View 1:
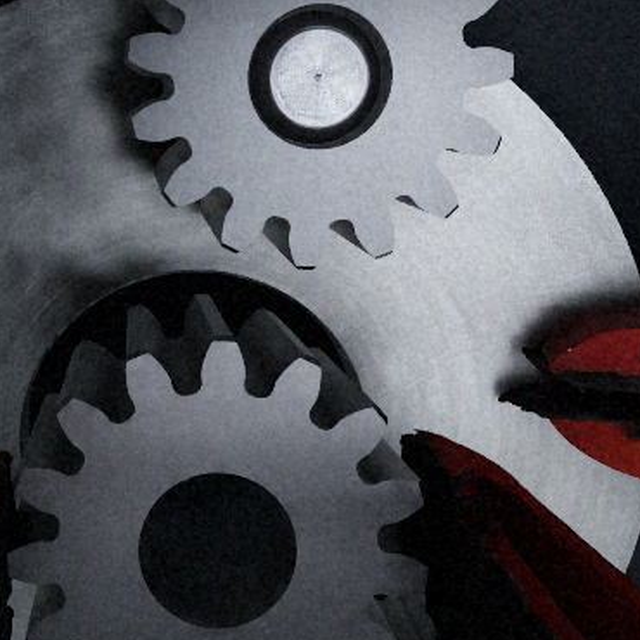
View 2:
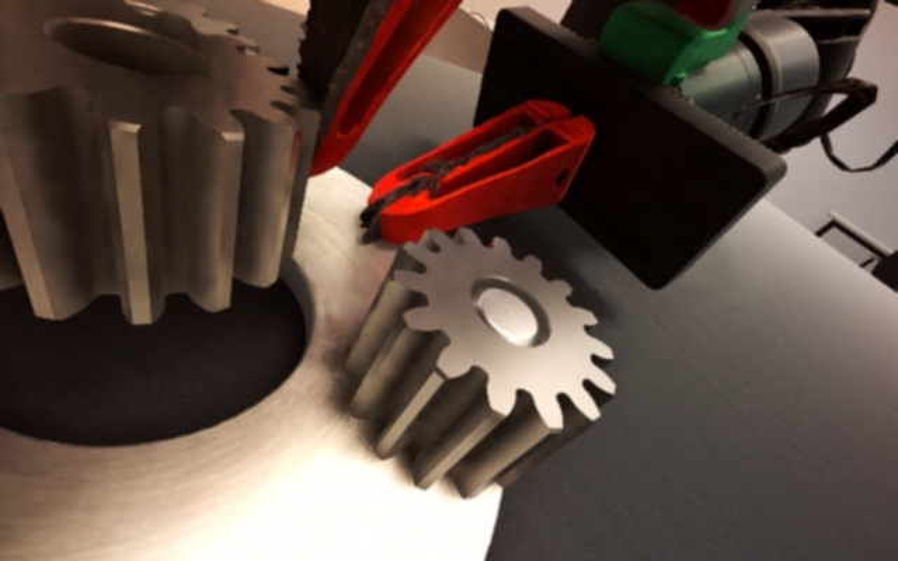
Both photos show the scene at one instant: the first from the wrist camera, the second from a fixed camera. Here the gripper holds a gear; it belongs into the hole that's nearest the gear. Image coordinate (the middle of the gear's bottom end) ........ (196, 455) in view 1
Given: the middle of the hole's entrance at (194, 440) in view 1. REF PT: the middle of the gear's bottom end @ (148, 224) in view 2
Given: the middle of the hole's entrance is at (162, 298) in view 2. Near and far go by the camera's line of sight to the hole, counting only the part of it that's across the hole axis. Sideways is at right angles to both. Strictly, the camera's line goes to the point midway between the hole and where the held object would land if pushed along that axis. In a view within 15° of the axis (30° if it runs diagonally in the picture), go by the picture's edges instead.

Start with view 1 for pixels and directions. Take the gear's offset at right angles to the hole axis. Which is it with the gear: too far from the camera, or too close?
Too close to the camera, 4.1 mm.

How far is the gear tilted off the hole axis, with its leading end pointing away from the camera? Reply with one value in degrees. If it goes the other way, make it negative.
+5

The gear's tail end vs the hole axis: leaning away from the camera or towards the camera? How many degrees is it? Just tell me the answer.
towards, 5°

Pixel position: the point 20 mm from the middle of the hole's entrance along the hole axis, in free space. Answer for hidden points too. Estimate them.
(207, 511)

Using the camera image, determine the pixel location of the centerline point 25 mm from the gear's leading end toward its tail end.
(216, 547)

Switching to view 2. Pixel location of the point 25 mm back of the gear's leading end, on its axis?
(137, 52)

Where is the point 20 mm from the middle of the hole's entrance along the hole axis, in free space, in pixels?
(162, 206)

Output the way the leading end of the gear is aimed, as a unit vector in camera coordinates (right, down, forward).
[-0.37, 0.74, 0.56]

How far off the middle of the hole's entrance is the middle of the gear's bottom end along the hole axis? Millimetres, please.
13.3 mm

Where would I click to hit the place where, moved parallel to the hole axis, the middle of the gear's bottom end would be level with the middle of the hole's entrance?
(150, 283)

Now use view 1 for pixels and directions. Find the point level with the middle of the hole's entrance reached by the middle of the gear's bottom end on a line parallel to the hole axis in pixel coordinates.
(188, 414)
